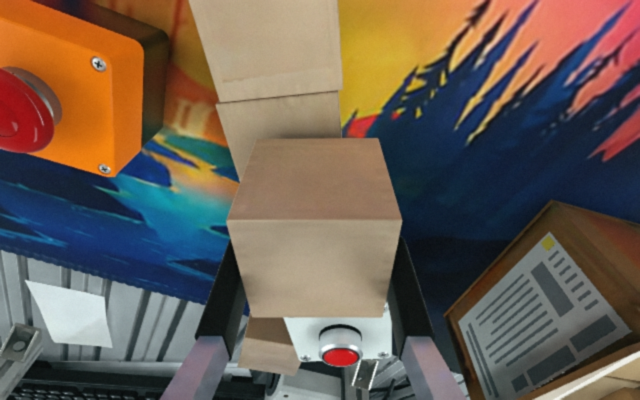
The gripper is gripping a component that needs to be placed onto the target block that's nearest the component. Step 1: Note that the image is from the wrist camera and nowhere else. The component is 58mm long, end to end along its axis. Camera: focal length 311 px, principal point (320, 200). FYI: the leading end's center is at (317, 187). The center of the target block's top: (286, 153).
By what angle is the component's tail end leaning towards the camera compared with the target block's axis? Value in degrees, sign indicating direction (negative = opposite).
-1
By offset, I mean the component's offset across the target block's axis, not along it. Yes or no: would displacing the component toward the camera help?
Yes
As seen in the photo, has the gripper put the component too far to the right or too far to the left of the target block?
It has put it too far to the right.
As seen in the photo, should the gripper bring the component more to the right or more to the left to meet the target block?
It should bring it more to the left.
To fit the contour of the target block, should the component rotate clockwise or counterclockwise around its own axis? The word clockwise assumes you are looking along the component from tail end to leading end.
counterclockwise
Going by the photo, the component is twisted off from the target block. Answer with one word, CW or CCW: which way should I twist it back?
CCW
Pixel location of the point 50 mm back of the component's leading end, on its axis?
(316, 259)
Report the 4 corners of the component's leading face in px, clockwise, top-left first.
(255, 138), (378, 137), (368, 227), (269, 227)
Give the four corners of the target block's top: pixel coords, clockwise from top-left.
(213, 104), (338, 90), (346, 194), (245, 202)
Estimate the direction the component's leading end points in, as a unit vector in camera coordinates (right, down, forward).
[0.01, -0.62, 0.78]
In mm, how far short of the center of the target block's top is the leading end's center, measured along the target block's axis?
6.8 mm
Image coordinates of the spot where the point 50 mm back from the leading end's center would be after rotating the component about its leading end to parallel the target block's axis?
(313, 258)
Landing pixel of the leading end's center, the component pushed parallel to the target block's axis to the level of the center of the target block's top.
(318, 180)
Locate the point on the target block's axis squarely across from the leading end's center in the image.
(284, 160)
